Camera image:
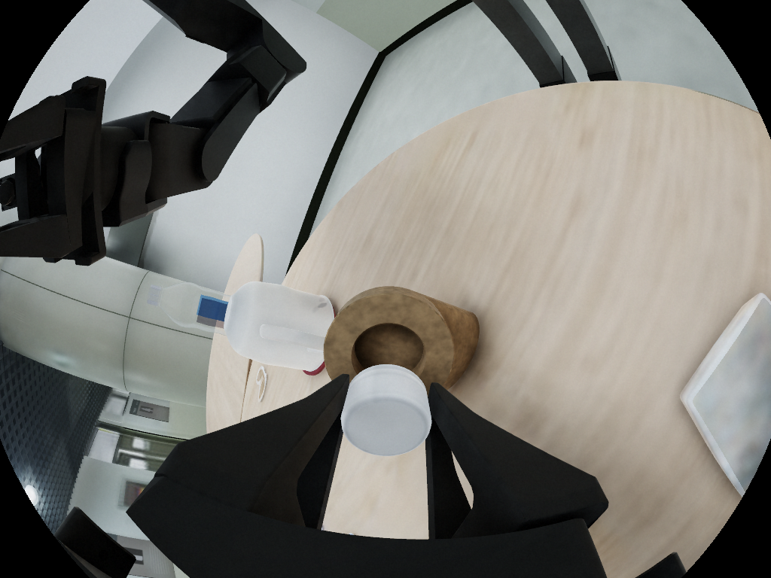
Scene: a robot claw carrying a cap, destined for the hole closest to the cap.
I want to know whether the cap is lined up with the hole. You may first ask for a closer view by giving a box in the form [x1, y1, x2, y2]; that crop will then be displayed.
[290, 290, 460, 460]
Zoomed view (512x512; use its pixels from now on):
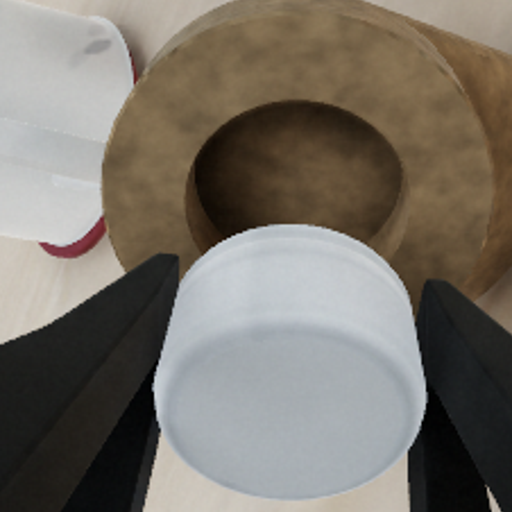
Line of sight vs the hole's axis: 26°
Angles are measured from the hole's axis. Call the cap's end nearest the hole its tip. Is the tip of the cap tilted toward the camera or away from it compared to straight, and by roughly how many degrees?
Toward the camera, 4°
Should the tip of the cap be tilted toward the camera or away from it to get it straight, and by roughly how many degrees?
Away from the camera, 4°
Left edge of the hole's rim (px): [184, 202]
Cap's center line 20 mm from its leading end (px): [289, 413]
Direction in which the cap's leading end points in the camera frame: [0.02, -0.27, 0.96]
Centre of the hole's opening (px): [297, 206]
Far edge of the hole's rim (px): [294, 302]
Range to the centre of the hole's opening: 13.2 cm
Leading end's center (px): [292, 314]
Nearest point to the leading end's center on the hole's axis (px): [295, 265]
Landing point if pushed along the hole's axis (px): [294, 252]
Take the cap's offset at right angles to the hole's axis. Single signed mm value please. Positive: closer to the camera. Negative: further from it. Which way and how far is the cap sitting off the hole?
-8.0
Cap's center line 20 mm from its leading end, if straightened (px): [288, 404]
